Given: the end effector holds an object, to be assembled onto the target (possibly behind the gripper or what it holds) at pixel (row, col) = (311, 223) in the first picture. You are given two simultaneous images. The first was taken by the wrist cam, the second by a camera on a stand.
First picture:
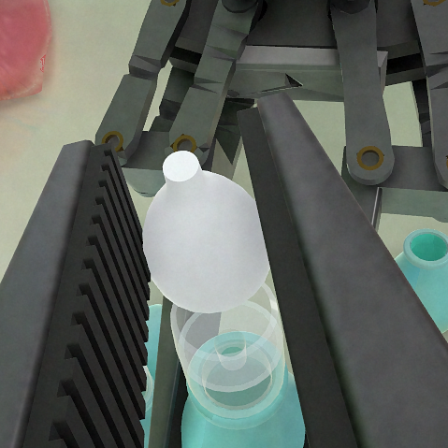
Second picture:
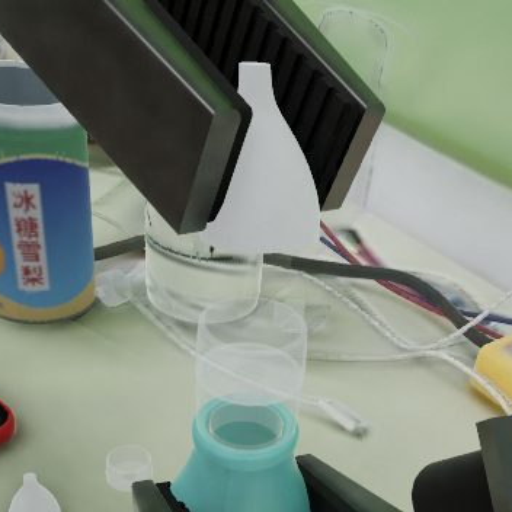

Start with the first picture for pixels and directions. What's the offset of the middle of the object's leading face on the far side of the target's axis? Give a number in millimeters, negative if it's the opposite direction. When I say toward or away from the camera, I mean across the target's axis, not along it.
0
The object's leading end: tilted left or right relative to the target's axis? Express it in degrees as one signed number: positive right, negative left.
2
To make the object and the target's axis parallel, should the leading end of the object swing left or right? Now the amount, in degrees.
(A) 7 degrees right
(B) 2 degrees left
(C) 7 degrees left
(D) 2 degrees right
B
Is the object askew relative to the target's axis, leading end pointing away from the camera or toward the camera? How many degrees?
Away, 12 degrees
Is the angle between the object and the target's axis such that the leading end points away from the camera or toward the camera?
Away
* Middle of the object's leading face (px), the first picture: (210, 255)
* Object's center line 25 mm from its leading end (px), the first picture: (182, 169)
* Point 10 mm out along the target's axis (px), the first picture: (215, 278)
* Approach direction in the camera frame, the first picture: [0.15, 0.67, 0.73]
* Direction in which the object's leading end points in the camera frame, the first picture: [0.16, 0.50, 0.85]
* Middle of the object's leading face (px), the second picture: (259, 235)
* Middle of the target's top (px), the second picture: (253, 323)
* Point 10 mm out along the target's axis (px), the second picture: (258, 273)
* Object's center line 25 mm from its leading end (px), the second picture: (254, 71)
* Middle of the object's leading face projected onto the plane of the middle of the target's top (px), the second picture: (252, 321)
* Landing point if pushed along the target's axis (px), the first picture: (223, 313)
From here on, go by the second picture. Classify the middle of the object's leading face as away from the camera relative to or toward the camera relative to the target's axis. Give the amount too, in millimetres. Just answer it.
0 mm
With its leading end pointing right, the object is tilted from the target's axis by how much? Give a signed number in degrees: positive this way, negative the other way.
6
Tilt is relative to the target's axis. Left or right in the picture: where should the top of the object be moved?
Right
